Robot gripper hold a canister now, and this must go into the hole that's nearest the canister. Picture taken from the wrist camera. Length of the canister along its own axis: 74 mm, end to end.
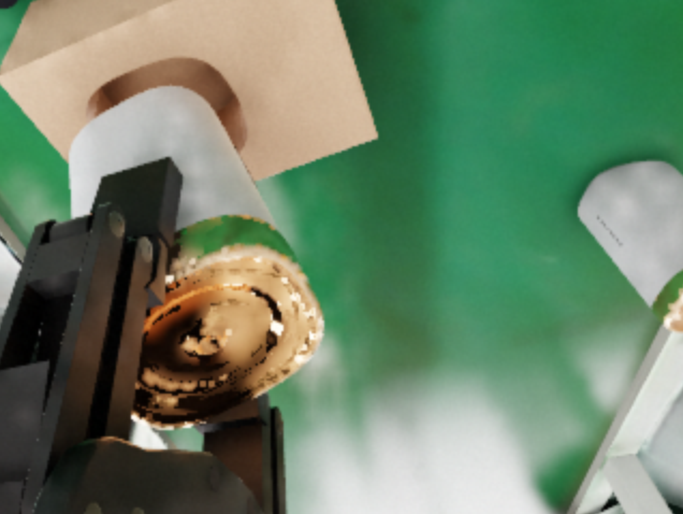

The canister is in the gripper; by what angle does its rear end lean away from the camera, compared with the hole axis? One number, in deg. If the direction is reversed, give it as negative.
-9
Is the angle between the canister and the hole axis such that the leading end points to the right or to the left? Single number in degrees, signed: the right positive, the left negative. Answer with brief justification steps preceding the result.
Leading end at [154, 157]
50 mm back along its center line: [187, 266]
If it were straight, that would be at [149, 290]
The difference has a component of 37.0 px to the right
At about 3.99 px/mm, that's 37.0 / 3.99 = 9.3 mm
Its rear end leans asin(9.3 / 50) = 11° that way, so its leading end points to the left
Answer: -11
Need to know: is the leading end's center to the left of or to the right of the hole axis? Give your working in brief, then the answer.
Leading end at [154, 157], hole at [169, 125]
Gap along the axis ≈ 15.0 mm
Pushed straight in, it lands at [155, 128]
Its miss has a component of 13.4 px to the left
Scale that way ≈ 2.87 px/mm
Offset = 13.4 / 2.87 = 4.7 mm
Answer: Left
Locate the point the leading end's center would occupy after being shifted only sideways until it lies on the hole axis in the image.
[169, 154]
